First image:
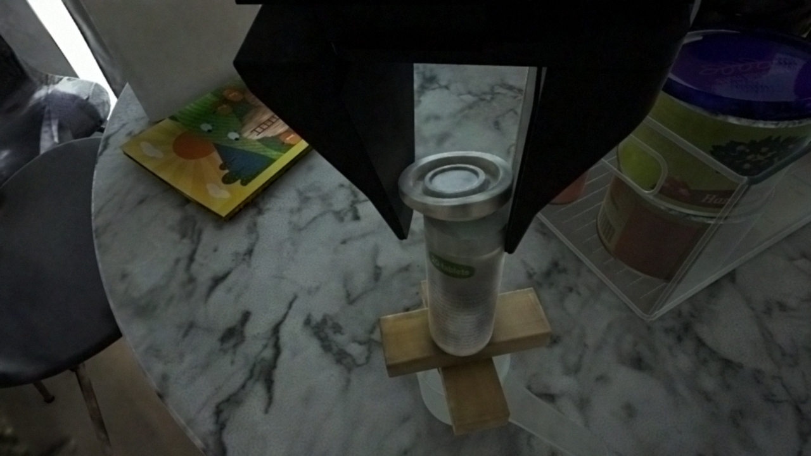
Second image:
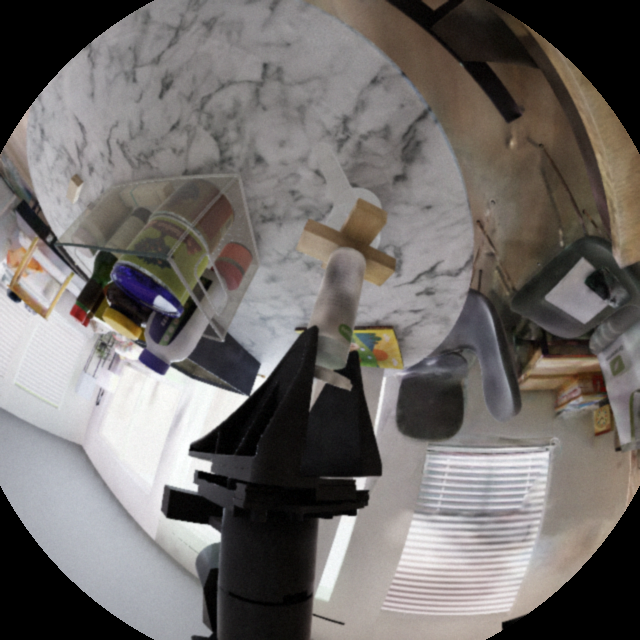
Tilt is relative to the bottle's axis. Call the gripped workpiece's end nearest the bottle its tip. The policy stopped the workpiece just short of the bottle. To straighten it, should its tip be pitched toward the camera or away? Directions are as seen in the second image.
Its tip should be pitched away from the camera.

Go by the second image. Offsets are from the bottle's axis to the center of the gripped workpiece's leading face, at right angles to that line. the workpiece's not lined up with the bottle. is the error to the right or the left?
to the right

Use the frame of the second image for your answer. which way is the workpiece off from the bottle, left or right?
right

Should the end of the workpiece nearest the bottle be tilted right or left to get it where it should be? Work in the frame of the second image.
left

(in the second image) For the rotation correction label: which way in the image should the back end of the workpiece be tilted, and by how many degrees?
Right, 6°

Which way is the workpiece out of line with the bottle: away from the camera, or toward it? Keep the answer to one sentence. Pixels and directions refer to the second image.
It is out of line away from the camera.

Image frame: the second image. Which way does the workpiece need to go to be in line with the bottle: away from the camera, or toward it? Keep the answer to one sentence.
It needs to go toward the camera.
